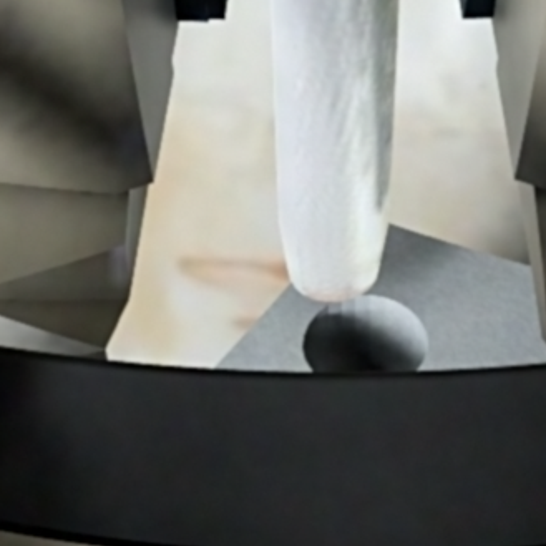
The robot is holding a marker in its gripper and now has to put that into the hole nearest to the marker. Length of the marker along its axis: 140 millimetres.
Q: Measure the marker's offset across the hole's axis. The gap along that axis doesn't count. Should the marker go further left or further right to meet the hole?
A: right
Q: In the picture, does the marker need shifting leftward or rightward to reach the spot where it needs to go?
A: It needs shifting rightward.
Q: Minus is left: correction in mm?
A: 4 mm
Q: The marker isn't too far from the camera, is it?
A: Yes, it is.
